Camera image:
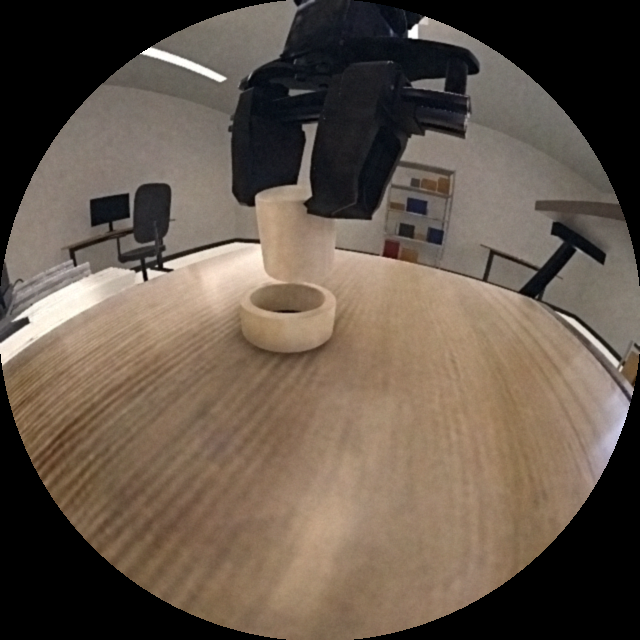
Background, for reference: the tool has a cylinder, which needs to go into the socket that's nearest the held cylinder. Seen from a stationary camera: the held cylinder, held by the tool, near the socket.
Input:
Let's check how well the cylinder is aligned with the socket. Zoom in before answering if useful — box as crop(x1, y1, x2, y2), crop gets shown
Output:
crop(210, 200, 380, 370)
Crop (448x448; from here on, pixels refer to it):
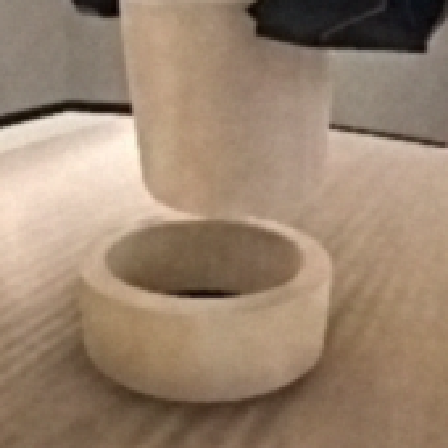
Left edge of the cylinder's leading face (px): (143, 171)
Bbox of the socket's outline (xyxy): [106, 219, 304, 295]

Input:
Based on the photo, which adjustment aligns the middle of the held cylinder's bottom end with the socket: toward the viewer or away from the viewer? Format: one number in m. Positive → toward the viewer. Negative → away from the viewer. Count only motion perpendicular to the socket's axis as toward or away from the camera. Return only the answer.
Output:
0.0029

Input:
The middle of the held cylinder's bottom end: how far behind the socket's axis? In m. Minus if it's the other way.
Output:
0.0029
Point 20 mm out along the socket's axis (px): (208, 127)

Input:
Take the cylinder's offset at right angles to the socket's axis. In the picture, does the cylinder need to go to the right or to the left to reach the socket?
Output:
It needs to go to the left.
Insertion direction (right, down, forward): [-0.07, 0.88, 0.47]
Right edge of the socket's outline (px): (304, 254)
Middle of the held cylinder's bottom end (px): (234, 166)
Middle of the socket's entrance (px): (204, 251)

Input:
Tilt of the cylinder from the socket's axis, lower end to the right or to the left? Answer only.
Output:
Right

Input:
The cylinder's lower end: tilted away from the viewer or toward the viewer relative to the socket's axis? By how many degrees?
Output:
16.6° away

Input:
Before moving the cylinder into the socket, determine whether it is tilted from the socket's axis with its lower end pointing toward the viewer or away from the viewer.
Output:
Away
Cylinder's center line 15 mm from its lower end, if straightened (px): (239, 71)
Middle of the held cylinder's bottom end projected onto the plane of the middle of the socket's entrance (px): (231, 245)
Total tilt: 17.4°
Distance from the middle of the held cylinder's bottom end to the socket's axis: 0.0052 m
